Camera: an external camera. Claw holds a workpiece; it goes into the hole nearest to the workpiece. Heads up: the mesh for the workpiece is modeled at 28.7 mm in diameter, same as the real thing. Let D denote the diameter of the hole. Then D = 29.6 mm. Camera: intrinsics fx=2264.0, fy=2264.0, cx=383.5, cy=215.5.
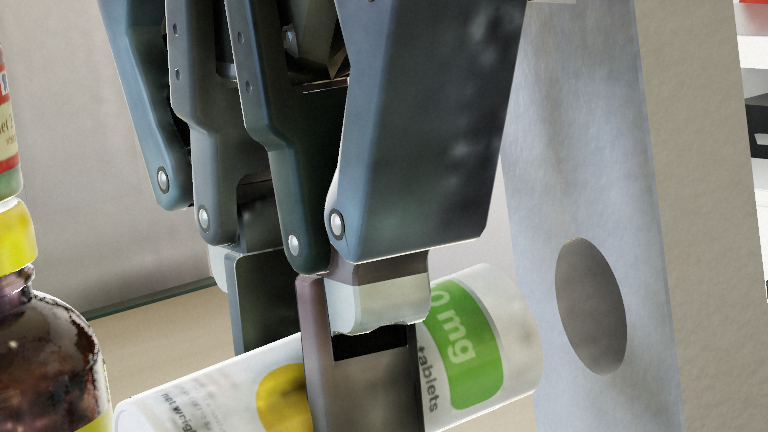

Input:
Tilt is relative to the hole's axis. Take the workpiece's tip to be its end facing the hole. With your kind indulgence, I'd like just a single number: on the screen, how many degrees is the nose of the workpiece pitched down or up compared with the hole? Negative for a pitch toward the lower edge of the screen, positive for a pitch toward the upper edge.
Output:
+7°
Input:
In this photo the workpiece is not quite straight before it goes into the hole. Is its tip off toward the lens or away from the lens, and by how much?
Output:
Away from the lens, 3°
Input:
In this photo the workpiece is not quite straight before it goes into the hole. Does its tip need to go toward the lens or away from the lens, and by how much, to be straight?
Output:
Toward the lens, 3°
